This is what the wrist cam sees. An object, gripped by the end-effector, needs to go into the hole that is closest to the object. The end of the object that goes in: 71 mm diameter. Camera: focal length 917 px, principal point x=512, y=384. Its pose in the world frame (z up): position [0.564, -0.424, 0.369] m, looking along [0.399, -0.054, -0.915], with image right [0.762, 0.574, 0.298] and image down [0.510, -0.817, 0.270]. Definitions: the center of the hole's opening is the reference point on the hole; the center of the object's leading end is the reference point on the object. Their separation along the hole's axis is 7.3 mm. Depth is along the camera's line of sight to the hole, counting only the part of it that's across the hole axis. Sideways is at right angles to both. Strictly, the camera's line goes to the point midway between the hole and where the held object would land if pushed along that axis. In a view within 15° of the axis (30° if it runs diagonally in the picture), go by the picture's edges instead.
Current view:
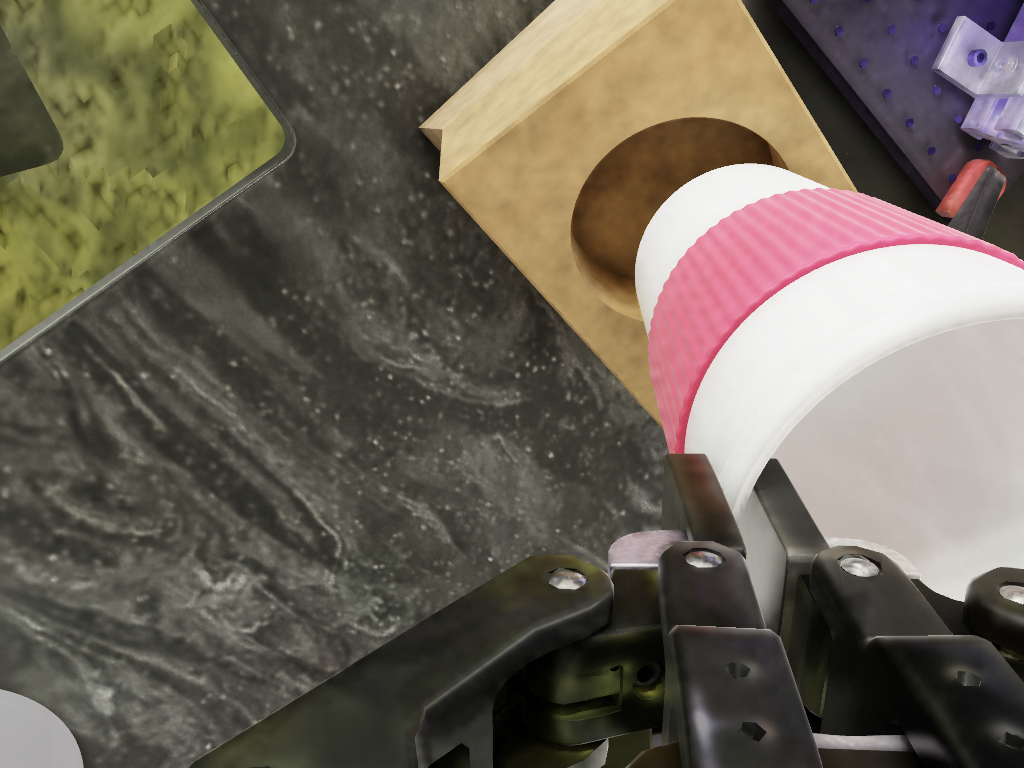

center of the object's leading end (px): x=737, y=266
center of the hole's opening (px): x=683, y=228
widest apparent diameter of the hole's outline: 233 px
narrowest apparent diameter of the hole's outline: 199 px
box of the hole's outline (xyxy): [570, 118, 797, 323]
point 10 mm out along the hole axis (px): x=689, y=242
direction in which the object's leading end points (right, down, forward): [-0.03, -0.41, 0.91]
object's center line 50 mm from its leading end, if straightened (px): x=778, y=351
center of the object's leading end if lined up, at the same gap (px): x=687, y=238
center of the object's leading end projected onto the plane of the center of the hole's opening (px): x=731, y=256
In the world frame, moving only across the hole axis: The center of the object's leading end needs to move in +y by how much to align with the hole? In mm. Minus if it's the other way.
-2.9
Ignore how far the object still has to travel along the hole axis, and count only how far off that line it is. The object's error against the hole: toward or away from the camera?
Away
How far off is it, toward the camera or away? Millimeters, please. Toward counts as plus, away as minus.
-17.5 mm
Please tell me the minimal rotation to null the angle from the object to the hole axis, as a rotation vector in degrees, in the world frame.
[8, 7, 3]
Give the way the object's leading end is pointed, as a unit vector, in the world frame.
[0.13, 0.27, -0.95]
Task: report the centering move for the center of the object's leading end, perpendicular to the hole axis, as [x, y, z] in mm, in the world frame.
[-20.1, -2.9, -1.3]
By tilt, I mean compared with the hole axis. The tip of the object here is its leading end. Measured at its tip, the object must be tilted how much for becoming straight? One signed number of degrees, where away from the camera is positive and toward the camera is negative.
-10°
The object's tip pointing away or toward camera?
away
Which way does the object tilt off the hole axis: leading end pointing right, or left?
left
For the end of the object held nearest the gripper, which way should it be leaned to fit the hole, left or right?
left
